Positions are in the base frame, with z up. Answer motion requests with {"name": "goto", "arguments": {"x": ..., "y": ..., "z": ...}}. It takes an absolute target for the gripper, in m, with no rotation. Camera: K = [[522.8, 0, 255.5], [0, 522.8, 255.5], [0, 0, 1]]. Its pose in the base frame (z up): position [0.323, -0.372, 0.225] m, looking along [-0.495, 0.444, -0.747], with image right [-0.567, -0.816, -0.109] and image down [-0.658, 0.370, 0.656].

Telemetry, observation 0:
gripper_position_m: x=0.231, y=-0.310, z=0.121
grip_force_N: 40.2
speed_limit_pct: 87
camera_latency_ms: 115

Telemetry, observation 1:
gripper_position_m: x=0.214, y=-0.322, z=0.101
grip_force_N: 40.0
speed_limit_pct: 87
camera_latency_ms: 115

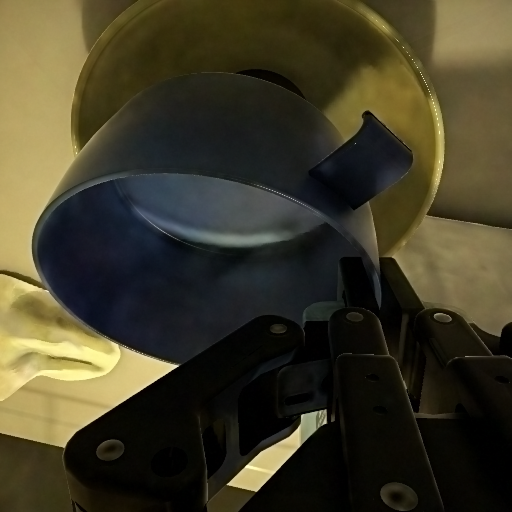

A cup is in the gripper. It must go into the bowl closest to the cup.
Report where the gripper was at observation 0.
x=0.231, y=-0.310, z=0.121
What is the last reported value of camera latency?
115 ms
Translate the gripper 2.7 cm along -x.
{"name": "goto", "arguments": {"x": 0.187, "y": -0.322, "z": 0.101}}
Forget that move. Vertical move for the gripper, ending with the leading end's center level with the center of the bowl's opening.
{"name": "goto", "arguments": {"x": 0.214, "y": -0.322, "z": 0.092}}
